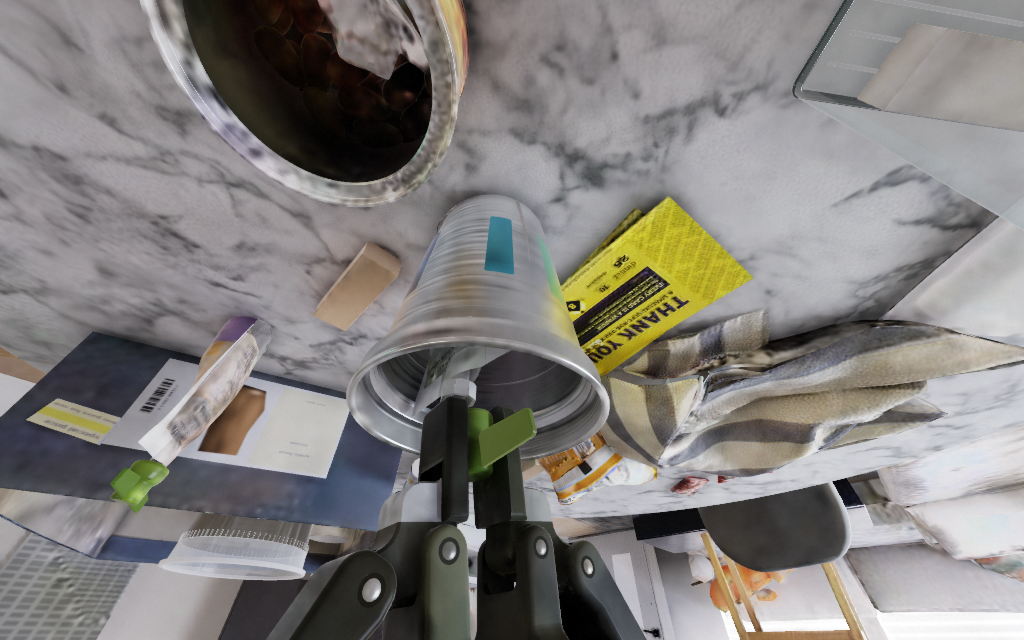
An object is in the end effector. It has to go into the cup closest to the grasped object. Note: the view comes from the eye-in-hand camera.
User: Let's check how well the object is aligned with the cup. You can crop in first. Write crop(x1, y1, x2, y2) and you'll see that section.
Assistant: crop(340, 180, 800, 640)
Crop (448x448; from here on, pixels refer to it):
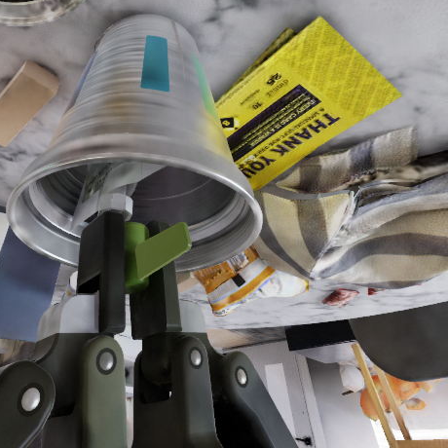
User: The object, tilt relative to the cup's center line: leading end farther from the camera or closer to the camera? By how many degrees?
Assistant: 2° closer
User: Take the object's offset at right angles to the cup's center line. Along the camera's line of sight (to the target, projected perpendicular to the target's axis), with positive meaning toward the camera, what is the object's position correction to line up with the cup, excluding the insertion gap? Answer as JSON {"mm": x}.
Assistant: {"mm": -5.7}
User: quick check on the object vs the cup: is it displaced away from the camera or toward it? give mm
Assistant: toward the camera, 5.7 mm
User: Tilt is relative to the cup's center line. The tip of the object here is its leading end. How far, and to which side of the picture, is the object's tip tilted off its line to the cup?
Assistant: 10° to the left
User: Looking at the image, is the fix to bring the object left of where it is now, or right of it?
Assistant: The fix is to bring it right.
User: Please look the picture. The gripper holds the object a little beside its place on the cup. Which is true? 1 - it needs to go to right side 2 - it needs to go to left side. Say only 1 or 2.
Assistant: 1
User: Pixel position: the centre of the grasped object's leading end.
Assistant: (124,229)
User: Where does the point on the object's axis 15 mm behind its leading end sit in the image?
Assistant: (128,268)
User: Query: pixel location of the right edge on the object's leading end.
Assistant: (147,227)
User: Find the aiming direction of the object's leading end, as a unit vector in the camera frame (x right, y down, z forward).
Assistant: [-0.17, -0.76, 0.63]
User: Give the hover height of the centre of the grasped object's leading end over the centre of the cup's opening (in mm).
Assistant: 2.1
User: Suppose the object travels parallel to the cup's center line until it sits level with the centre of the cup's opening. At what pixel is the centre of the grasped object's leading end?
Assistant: (125,224)
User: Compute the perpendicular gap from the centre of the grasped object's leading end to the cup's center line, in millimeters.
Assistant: 7.5
